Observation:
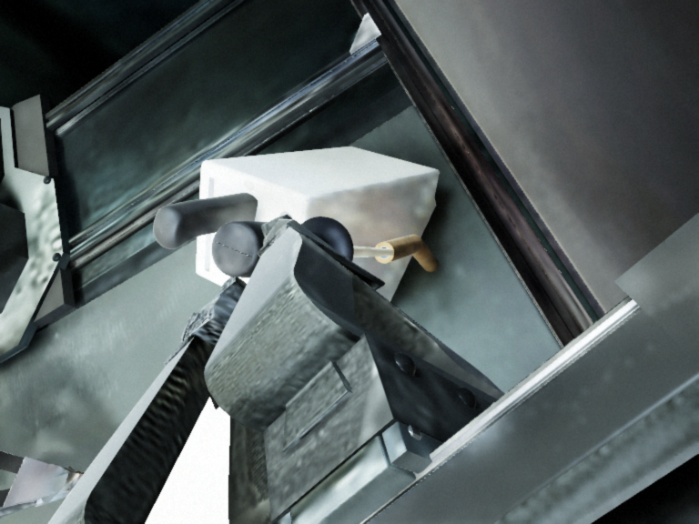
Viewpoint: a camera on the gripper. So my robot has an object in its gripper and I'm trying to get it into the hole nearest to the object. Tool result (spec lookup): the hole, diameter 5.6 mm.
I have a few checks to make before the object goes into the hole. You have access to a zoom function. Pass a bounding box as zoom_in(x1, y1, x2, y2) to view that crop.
zoom_in(330, 220, 430, 320)
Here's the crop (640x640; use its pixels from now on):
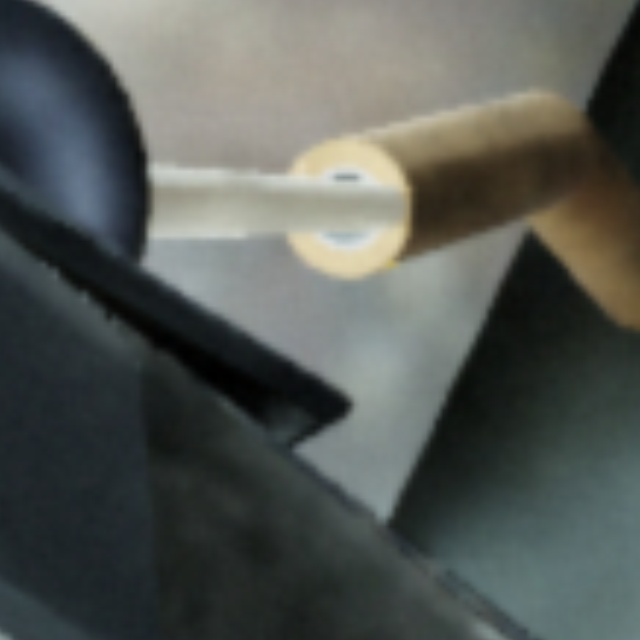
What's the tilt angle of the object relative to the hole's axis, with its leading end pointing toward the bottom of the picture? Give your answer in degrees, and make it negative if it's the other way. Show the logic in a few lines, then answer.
Leading end at (387, 207)
50 mm back along its center line: (142, 201)
If it were straight, that would be at (131, 286)
The difference has a component of 78.0 px toward the top of the picture
At about 16.02 px/mm, that's 78.0 / 16.02 = 4.9 mm
Its tail end leans asin(4.9 / 50) = 6° that way, so its leading end points toward the bottom of the picture
=> 6
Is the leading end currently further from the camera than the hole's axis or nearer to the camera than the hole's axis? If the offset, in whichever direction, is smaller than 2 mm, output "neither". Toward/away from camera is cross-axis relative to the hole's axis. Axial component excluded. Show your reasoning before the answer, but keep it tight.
Leading end at (387, 207), hole at (345, 208)
Gap along the axis ≈ 2.6 mm
Pushed straight in, it lands at (397, 203)
Its miss has a component of 51.2 px nearer to the camera
Scale that way ≈ 12.32 px/mm
Offset = 51.2 / 12.32 = 4.2 mm
=> Nearer
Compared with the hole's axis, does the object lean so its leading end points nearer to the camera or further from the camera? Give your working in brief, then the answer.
Leading end at (387, 207)
50 mm back along its center line: (142, 201)
If it were straight, that would be at (131, 286)
The difference has a component of 34.0 px nearer to the camera
At about 14.79 px/mm, that's 34.0 / 14.79 = 2.3 mm
Its tail end leans asin(2.3 / 50) = 3° that way, so its leading end points further from the camera
=> Further
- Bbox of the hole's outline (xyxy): [311, 172, 380, 244]
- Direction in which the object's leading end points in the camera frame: [0.38, -0.01, 0.93]
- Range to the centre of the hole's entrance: 25.7 cm
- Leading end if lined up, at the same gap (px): (334, 212)
